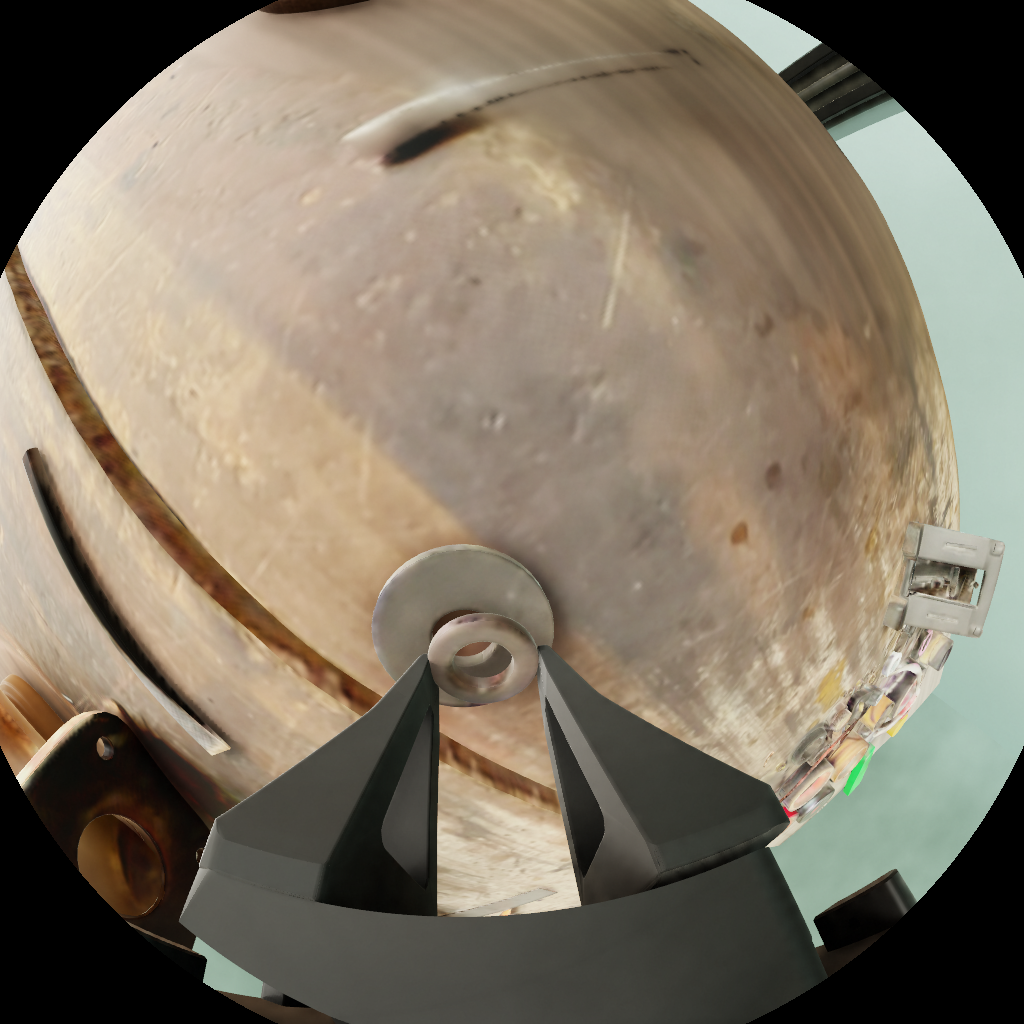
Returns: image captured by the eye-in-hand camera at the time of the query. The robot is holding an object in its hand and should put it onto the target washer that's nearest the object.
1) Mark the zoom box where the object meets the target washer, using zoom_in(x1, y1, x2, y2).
zoom_in(330, 420, 730, 820)
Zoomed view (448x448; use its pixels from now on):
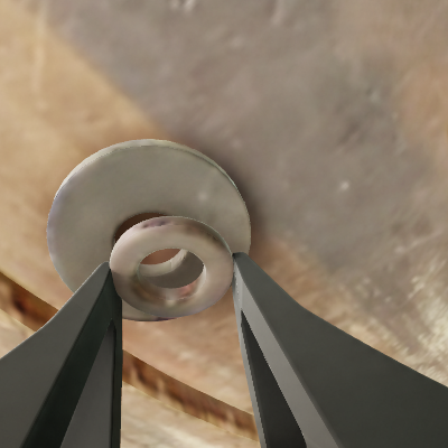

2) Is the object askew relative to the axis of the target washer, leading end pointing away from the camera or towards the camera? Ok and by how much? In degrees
towards, 6.3 degrees

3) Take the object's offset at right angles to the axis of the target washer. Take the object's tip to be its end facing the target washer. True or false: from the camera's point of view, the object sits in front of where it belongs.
False

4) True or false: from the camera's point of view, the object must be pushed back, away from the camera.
False

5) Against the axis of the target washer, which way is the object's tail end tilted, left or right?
left
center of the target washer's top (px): (150, 245)
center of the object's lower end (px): (171, 264)
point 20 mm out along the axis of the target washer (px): (155, 294)
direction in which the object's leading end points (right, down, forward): [-0.09, -0.36, 0.93]
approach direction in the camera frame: [-0.15, -0.26, 0.95]
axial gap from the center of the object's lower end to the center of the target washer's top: 8 mm
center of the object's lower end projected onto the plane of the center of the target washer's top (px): (168, 247)
